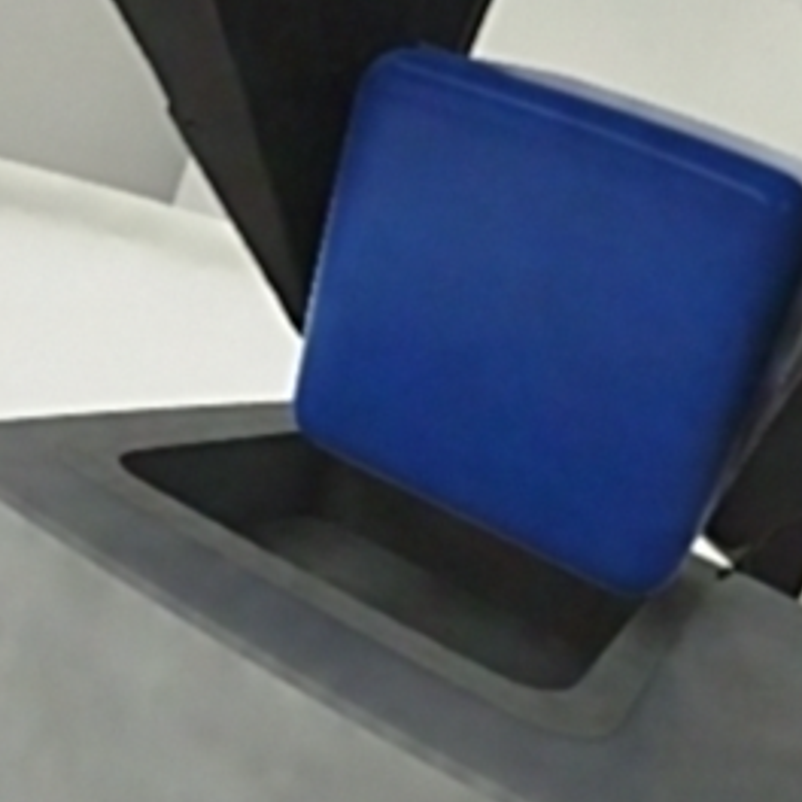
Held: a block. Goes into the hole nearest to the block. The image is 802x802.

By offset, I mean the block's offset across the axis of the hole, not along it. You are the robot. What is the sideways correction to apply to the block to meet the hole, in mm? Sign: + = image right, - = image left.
-8.2 mm
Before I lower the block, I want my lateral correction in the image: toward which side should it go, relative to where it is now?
The left.
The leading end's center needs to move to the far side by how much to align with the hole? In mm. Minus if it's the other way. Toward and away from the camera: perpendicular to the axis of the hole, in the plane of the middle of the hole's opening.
-18.5
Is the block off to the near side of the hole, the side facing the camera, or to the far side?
far
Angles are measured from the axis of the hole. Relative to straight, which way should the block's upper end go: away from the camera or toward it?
Its upper end should go away from the camera.
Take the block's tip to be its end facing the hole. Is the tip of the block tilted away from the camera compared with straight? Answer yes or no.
yes
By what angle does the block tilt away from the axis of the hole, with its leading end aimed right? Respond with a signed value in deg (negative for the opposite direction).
3.9
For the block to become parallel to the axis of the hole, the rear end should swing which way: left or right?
right
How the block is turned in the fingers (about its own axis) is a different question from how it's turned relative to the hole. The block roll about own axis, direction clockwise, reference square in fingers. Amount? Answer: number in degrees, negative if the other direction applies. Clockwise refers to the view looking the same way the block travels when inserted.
0.7
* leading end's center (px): (531, 460)
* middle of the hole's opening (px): (417, 526)
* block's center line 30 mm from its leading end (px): (617, 197)
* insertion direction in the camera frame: [-0.36, 0.89, 0.29]
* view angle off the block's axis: 64.8°
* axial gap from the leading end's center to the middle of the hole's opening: 5.9 mm
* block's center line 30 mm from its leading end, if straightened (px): (635, 202)
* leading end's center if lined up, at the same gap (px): (439, 466)
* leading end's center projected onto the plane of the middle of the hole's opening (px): (511, 509)
